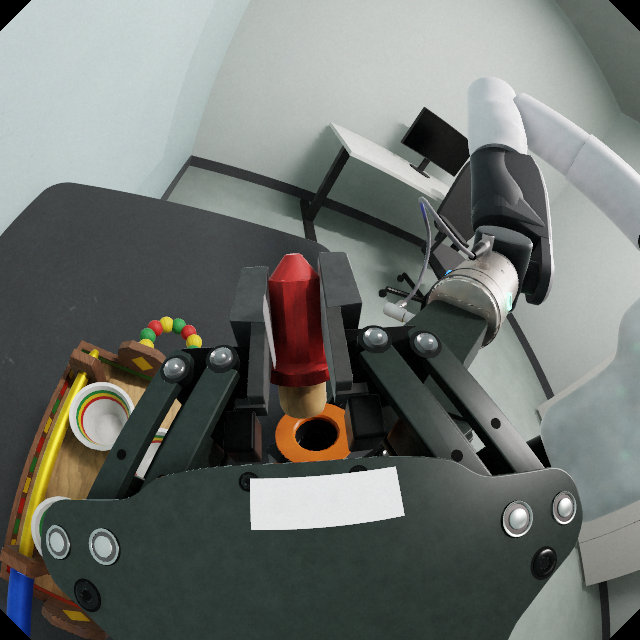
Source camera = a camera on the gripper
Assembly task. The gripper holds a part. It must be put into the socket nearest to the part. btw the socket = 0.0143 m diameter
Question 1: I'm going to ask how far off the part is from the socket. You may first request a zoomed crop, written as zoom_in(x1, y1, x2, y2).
zoom_in(110, 200, 400, 490)
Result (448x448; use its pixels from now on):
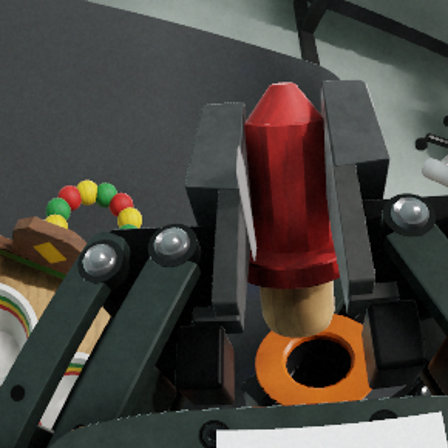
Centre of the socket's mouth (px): (318, 358)
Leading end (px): (299, 320)
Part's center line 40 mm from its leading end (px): (284, 115)
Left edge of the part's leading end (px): (265, 322)
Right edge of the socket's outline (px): (352, 354)
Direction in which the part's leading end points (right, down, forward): [0.04, 0.95, 0.29]
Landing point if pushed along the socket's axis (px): (304, 360)

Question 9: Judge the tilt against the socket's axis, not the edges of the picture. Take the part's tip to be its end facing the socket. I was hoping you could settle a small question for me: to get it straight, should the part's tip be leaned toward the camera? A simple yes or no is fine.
No

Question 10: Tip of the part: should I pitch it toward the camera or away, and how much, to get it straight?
Away, 15°
